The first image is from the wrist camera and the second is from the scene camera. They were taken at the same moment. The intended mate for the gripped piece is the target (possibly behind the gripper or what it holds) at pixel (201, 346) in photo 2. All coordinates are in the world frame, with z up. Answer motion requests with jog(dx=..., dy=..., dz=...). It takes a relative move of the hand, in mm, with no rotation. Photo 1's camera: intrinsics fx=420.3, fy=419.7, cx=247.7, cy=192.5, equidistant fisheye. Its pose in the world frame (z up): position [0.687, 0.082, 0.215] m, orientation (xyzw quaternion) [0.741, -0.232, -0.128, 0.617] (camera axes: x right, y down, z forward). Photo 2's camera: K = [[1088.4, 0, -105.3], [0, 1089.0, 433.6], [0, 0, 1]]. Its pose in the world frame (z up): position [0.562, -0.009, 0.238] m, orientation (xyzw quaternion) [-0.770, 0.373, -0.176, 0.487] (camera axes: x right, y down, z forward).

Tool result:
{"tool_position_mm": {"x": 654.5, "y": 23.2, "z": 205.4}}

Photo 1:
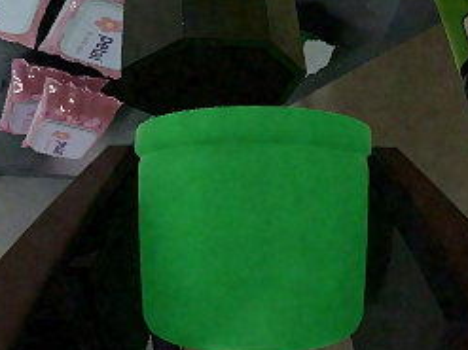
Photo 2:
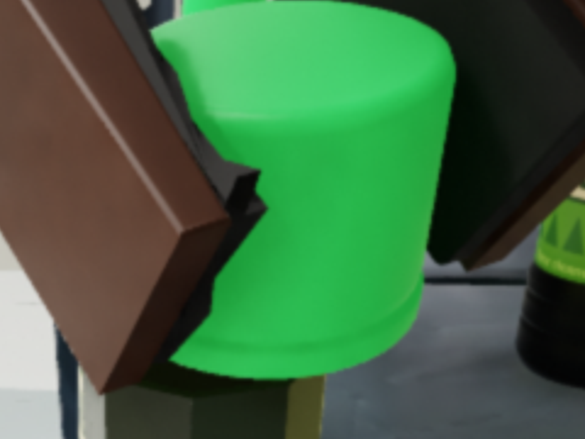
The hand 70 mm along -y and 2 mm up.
jog(dx=0.0, dy=-70.0, dz=2.0)
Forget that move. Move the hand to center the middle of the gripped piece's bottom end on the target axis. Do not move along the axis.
jog(dx=-3.0, dy=4.4, dz=0.0)
